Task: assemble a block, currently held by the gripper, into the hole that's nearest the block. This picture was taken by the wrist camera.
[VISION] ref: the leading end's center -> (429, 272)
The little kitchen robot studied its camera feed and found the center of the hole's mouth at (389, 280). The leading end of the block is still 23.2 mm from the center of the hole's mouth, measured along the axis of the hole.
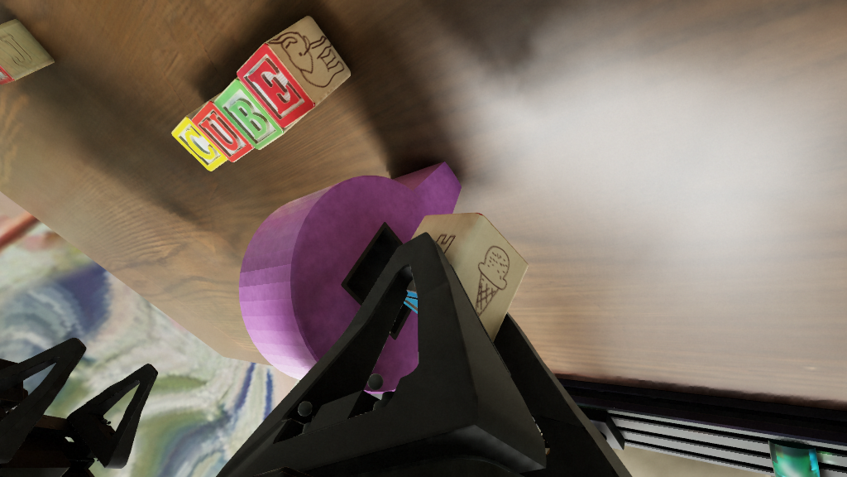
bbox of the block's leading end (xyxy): [380, 215, 470, 328]
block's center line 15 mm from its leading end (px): (456, 276)
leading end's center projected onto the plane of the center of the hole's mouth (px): (387, 276)
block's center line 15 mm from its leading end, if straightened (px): (461, 269)

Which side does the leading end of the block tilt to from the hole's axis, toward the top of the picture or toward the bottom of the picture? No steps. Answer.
up

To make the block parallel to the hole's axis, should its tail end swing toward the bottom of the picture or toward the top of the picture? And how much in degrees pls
8 degrees up

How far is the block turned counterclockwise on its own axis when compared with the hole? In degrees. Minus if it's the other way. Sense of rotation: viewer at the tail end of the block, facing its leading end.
8

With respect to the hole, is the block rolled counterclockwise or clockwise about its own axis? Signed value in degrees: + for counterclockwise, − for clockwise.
8

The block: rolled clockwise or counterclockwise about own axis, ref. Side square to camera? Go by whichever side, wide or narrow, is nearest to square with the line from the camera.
clockwise

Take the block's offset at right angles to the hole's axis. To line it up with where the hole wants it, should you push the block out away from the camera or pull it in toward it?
Push out

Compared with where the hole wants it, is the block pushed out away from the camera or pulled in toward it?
Pulled in

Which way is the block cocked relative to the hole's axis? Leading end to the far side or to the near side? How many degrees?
10 degrees to the far side

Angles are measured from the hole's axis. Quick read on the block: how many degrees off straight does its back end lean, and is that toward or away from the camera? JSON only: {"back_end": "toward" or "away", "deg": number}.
{"back_end": "toward", "deg": 10}
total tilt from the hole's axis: 13 degrees
